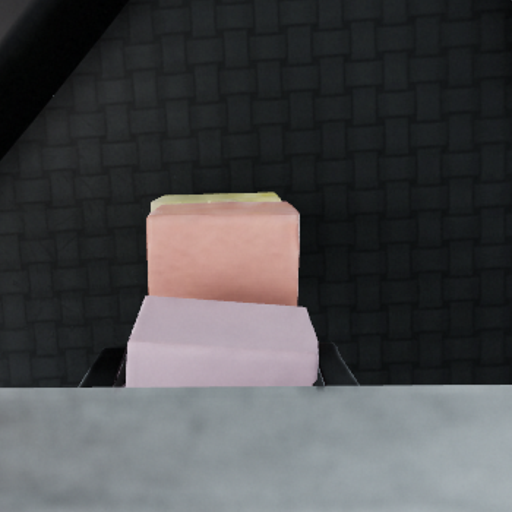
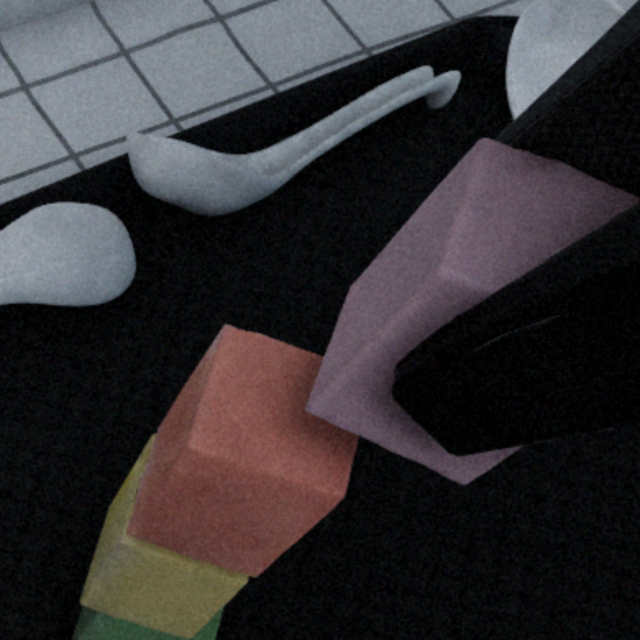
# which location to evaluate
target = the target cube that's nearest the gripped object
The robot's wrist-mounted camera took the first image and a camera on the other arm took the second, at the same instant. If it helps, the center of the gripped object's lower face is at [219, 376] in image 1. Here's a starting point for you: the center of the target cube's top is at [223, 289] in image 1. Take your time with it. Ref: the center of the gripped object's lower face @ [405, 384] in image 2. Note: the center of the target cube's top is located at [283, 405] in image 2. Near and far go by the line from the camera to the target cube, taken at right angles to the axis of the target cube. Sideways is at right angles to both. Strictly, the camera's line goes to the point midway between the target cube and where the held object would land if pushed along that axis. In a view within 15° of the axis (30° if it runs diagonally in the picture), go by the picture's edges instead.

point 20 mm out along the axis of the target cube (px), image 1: [221, 305]
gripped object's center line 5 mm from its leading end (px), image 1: [219, 384]
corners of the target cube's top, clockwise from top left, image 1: [145, 215], [299, 211], [300, 362], [150, 364]
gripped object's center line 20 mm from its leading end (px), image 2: [490, 305]
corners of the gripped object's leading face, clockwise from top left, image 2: [349, 287], [503, 358], [464, 488], [302, 411]
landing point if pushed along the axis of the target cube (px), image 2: [357, 432]
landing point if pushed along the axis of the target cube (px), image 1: [221, 359]
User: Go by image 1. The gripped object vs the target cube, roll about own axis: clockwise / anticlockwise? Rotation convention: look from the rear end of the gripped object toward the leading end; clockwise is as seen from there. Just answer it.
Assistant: clockwise
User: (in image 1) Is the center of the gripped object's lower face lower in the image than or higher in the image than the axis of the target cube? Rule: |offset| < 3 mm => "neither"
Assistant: lower
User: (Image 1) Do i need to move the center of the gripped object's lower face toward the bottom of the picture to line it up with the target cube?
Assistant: no
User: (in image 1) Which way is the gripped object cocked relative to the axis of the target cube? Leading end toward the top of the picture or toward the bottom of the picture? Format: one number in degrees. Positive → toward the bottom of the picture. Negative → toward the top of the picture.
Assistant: -3.8
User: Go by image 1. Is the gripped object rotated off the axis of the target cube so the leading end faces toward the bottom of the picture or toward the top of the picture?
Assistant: up
